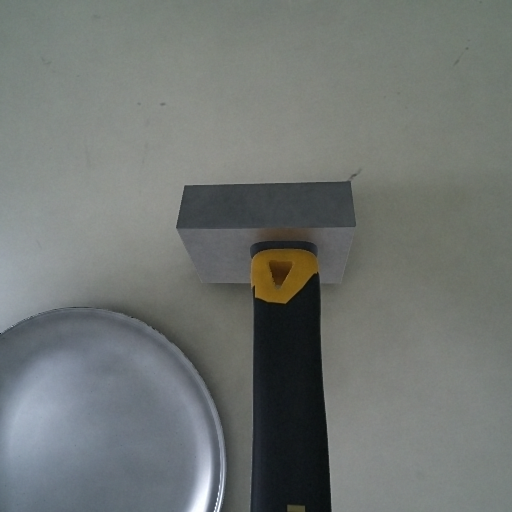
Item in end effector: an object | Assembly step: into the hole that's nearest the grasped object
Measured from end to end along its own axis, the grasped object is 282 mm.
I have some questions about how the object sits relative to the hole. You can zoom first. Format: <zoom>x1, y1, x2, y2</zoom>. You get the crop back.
<zoom>140, 190, 430, 480</zoom>
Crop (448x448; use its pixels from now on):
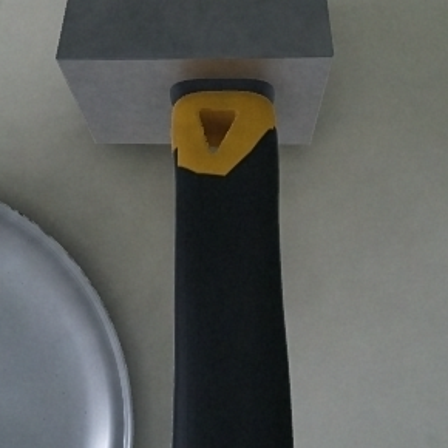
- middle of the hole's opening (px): [222, 98]
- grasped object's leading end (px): [222, 103]
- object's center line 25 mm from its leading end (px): [223, 166]
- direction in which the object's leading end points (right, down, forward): [0.04, -0.81, 0.59]
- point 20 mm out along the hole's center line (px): [221, 150]
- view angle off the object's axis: 54°
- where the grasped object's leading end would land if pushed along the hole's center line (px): [222, 98]
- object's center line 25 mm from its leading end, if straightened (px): [222, 169]
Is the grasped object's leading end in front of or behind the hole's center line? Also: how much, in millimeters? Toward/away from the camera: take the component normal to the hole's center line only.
0.2 mm in front
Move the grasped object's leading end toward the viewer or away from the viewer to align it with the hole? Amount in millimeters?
0.2 mm away
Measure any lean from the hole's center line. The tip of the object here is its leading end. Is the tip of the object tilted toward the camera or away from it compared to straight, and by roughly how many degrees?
Away from the camera, 5°
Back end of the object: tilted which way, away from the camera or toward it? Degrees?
Toward the camera, 5°
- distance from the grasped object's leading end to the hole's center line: 0.3 mm
